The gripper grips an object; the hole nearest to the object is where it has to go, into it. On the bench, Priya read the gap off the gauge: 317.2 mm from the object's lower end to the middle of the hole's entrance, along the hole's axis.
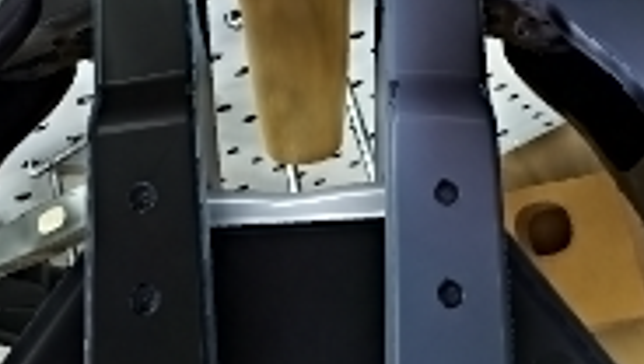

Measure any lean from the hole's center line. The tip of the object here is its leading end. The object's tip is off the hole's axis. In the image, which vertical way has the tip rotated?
Down
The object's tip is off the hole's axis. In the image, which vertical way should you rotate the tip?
Up
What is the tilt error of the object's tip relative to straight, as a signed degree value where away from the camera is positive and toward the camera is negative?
+23°
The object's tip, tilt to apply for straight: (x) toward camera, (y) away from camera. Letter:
x
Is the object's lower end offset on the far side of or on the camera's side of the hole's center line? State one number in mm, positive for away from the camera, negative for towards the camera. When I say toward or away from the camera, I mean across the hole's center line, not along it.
-0.3
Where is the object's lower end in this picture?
(302, 132)
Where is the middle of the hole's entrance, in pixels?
(542, 228)
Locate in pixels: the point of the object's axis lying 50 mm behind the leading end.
(300, 87)
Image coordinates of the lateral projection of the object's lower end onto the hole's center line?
(302, 132)
